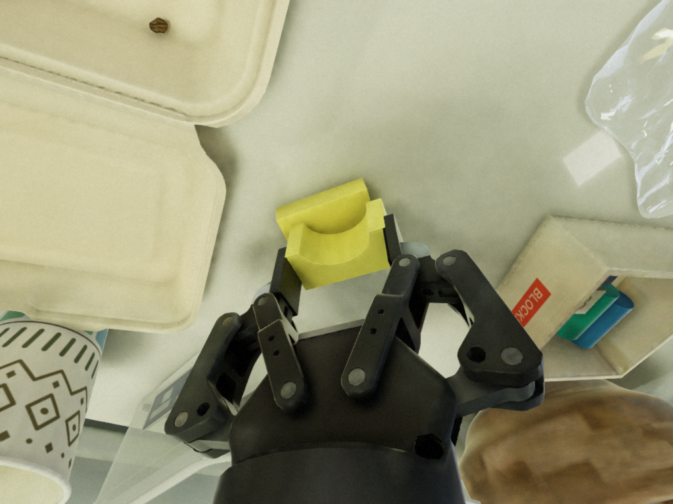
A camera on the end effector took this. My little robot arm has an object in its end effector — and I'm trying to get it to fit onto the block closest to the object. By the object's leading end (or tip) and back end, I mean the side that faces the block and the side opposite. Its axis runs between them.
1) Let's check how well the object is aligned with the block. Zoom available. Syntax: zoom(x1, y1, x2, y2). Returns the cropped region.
zoom(190, 110, 420, 340)
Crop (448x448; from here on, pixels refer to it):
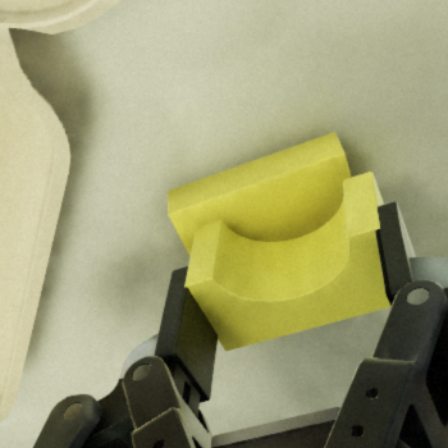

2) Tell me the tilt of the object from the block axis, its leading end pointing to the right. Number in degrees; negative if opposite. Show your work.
Leading end at [297, 234]
20 mm back along its center line: [297, 274]
If it were straight, that would be at [308, 273]
The difference has a component of 11.2 px to the left
At about 3.32 px/mm, that's 11.2 / 3.32 = 3.4 mm
Its back end leans asin(3.4 / 20) = 10° that way, so its leading end points to the right
So: +10

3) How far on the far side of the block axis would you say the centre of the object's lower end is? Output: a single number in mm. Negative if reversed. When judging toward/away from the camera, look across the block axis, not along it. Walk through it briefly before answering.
Leading end at [297, 234], block at [269, 219]
Gap along the axis ≈ 7.0 mm
Pushed straight on, it lands at [293, 222]
Its miss has a component of 9.5 px further from the camera
Scale that way ≈ 2.46 px/mm
Offset = 9.5 / 2.46 = 3.9 mm
So: +3.9

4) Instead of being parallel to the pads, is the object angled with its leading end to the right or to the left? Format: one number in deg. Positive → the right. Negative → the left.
0

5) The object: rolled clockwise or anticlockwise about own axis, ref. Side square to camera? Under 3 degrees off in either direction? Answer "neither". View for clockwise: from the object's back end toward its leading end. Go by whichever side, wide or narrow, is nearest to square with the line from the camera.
anticlockwise

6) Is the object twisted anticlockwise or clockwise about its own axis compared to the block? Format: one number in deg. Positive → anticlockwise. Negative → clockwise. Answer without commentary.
+5
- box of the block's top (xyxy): [166, 151, 365, 280]
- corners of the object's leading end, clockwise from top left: [195, 227], [371, 170], [398, 242], [232, 290]
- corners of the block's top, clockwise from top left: [166, 214], [345, 151], [365, 223], [200, 280]
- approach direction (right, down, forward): [-0.16, -0.63, 0.76]
